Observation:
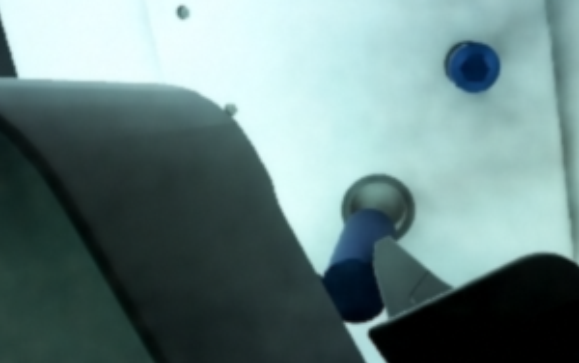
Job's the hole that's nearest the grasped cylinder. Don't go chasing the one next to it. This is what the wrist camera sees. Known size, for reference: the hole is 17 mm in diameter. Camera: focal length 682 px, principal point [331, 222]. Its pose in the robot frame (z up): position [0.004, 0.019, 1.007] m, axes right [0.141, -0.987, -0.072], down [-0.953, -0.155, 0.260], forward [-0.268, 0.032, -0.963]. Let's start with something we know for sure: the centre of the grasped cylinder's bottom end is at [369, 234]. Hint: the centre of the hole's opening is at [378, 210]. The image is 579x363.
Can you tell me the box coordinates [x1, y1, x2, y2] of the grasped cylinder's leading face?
[342, 208, 396, 259]
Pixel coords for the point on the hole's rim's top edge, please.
[378, 182]
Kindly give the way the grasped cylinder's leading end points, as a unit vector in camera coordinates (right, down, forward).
[0.12, -0.26, 0.96]
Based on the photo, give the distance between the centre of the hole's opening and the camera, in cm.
20.6 cm
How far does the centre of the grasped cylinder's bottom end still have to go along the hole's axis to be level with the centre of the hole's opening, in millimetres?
Hard to tell from nearly end-on: about 0 to 16 mm. A side view would settle it.
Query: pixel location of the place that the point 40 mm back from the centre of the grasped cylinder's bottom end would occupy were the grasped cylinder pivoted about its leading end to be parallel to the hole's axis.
[366, 279]
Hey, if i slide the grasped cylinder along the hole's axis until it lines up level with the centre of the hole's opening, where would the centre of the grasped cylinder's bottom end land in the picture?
[369, 231]
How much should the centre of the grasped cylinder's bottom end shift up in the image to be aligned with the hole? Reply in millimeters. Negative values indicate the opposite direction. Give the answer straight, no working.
6.6
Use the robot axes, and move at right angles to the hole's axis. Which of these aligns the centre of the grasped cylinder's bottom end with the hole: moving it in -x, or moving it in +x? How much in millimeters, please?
+x, 6.9 mm
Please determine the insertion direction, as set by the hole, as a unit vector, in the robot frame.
[0.00, 0.00, -1.00]
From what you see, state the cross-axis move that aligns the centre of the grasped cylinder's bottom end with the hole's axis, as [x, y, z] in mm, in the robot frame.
[6.9, -1.4, 0.0]
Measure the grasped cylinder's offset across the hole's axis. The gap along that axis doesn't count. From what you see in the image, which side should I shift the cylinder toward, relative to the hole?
The right
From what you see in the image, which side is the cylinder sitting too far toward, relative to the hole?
The left
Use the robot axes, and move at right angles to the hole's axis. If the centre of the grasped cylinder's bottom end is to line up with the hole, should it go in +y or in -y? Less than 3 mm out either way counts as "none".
none
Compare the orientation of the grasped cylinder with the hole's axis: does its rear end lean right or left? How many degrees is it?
Left, 3 deg
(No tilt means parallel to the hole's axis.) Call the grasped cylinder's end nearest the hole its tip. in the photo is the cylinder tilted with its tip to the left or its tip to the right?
right
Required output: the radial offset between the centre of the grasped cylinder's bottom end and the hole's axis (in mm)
7.0 mm
